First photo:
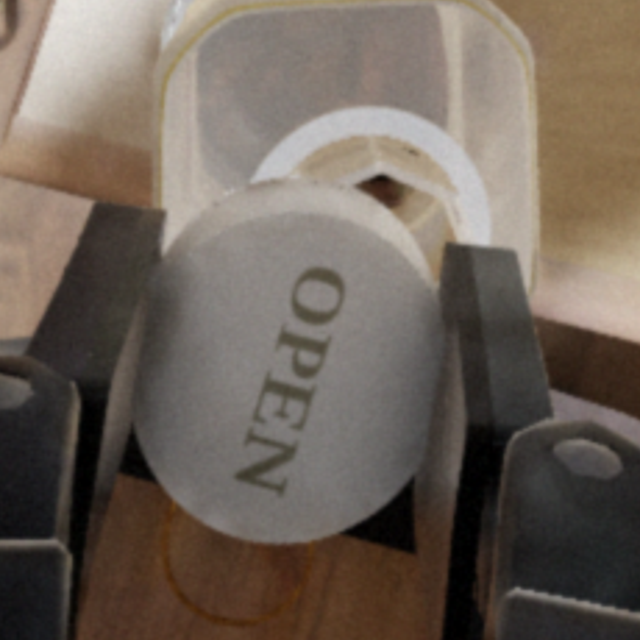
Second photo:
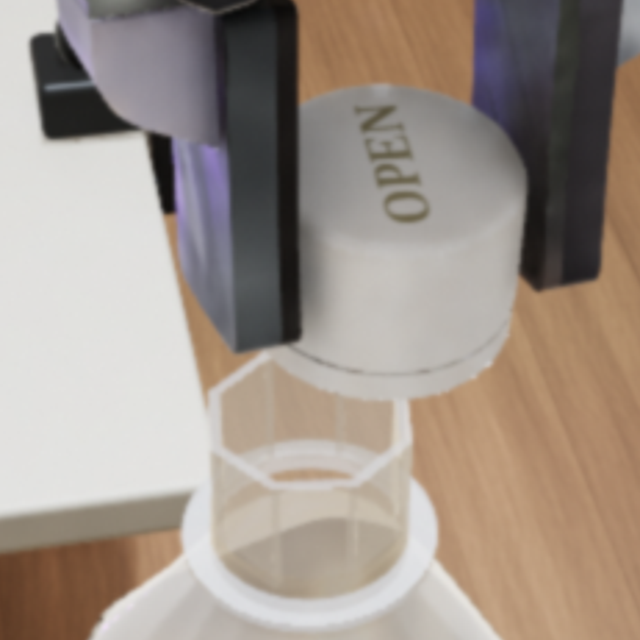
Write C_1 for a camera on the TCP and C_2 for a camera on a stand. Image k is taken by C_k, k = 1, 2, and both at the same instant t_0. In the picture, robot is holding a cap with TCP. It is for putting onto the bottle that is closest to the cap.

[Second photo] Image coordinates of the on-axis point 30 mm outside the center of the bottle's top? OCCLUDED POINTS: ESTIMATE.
(309, 209)

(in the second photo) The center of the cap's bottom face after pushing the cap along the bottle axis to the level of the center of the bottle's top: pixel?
(376, 381)

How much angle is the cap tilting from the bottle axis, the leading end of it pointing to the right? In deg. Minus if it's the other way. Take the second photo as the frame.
-3

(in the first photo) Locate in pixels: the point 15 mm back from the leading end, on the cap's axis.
(290, 362)

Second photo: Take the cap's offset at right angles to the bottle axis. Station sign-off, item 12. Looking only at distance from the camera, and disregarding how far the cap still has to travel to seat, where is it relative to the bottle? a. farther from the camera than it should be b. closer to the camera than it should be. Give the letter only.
a

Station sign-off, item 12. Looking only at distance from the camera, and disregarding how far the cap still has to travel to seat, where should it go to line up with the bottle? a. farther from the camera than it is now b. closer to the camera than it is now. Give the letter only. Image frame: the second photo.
b

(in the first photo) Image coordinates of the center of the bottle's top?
(376, 275)

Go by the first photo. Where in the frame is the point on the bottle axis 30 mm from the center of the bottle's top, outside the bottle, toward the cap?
(400, 360)

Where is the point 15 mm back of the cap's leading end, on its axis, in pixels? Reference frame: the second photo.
(388, 205)

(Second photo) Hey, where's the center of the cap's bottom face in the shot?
(378, 307)

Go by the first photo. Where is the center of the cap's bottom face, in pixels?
(291, 325)

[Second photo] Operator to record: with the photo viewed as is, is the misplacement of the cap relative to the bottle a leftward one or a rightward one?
Rightward

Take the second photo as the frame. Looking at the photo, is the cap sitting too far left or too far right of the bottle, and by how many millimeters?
Too far right, 7.9 mm

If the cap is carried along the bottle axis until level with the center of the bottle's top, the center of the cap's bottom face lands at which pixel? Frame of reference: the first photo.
(289, 294)

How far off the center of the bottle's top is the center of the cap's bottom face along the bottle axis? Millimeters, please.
11.5 mm

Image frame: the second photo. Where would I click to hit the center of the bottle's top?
(309, 416)

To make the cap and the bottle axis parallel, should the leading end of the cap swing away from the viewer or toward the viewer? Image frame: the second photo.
Toward

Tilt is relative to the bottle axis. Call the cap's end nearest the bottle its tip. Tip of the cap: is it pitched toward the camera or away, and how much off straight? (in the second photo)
Away, 3°
